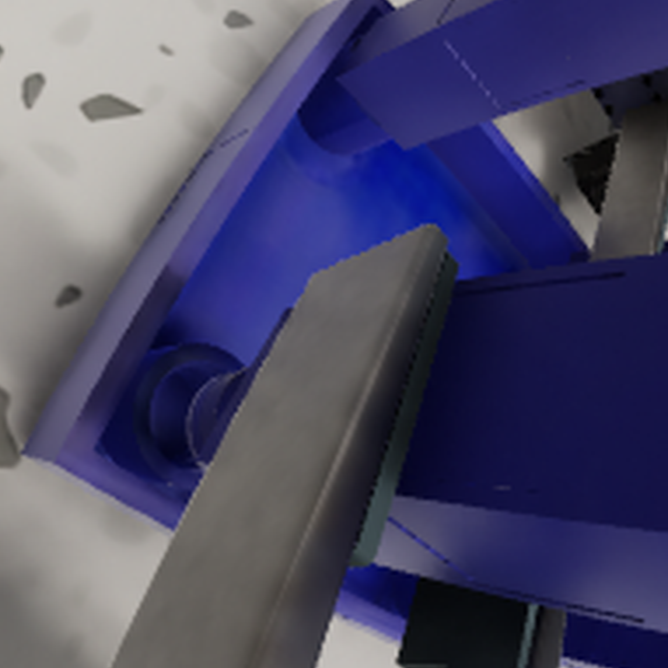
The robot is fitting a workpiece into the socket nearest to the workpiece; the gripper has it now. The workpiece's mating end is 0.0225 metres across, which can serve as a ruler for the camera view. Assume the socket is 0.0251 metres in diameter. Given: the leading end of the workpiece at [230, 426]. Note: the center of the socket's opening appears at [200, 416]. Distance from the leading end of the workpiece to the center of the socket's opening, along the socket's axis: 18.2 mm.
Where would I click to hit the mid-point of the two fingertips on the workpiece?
[457, 353]
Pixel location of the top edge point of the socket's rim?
[203, 359]
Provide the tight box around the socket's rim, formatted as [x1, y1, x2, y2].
[149, 360, 248, 472]
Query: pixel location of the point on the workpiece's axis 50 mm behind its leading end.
[404, 438]
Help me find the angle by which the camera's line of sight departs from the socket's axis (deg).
27.2 degrees
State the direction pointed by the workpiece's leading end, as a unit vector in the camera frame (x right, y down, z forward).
[-0.67, -0.01, 0.74]
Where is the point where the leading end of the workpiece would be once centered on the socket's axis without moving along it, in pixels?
[241, 417]
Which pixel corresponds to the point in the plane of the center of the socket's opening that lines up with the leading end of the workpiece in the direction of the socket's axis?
[189, 424]
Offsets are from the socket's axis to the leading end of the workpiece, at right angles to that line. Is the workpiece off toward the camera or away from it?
toward
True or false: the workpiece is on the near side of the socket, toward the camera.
True
